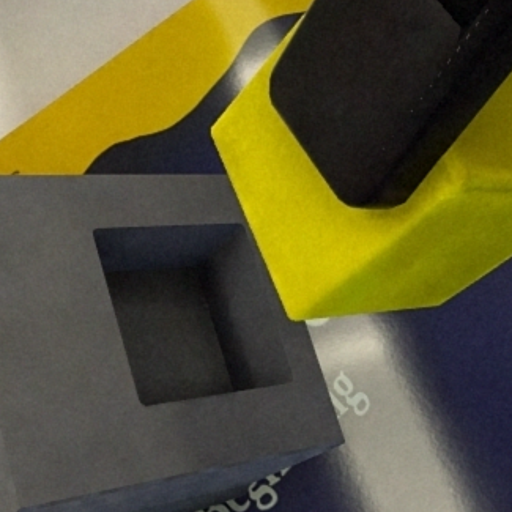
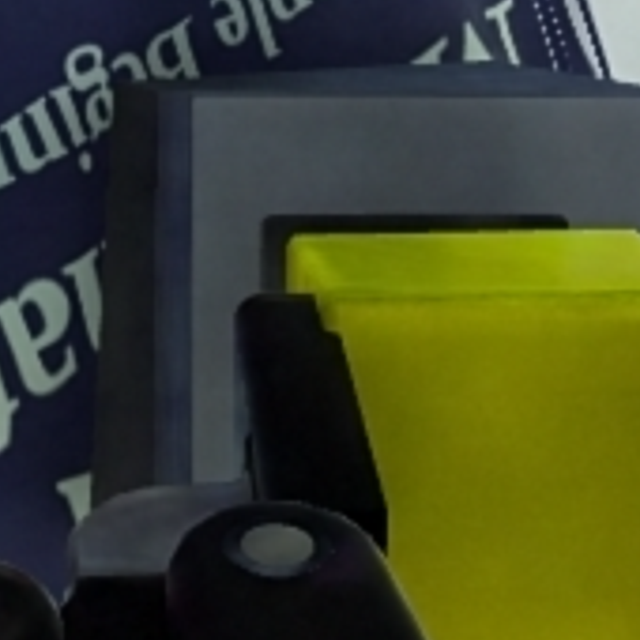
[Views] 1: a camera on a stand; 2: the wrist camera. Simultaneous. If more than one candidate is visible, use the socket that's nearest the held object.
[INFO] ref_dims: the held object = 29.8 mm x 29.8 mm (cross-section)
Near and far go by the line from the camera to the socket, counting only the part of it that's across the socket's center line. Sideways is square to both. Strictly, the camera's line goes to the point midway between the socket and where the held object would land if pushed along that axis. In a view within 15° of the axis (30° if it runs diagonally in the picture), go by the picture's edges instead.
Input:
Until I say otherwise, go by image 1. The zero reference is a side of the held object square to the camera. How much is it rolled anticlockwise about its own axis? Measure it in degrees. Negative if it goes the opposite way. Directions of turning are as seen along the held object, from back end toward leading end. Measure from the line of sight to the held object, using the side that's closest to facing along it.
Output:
-28
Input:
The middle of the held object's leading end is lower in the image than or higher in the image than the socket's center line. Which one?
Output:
Lower
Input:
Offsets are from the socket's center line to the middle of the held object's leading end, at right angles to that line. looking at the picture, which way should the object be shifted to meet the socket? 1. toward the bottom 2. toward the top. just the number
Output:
2
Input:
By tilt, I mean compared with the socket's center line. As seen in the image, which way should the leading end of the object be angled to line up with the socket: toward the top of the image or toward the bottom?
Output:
top
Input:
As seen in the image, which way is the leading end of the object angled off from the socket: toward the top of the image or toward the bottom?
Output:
bottom
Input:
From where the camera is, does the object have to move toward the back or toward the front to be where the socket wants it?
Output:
front
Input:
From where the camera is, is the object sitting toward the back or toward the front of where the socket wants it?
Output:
back
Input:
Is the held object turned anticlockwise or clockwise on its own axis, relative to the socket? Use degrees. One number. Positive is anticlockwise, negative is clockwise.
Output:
1
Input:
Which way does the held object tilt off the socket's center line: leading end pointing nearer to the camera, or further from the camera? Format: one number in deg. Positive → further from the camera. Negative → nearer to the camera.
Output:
-6
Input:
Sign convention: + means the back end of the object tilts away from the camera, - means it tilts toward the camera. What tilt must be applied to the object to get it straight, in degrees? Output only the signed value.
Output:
-6
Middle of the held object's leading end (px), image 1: (326, 222)
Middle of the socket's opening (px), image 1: (196, 307)
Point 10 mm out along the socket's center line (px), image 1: (226, 282)
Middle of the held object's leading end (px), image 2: (463, 406)
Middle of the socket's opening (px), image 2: (416, 371)
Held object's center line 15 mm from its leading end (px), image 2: (496, 451)
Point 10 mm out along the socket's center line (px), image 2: (439, 384)
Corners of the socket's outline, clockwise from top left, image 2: (261, 214), (568, 213), (569, 526), (260, 532)
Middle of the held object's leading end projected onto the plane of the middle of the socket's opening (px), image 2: (386, 361)
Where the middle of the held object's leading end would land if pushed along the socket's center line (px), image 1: (212, 311)
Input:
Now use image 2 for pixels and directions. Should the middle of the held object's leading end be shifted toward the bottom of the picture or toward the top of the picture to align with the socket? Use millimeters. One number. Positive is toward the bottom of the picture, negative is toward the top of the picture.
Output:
1.0
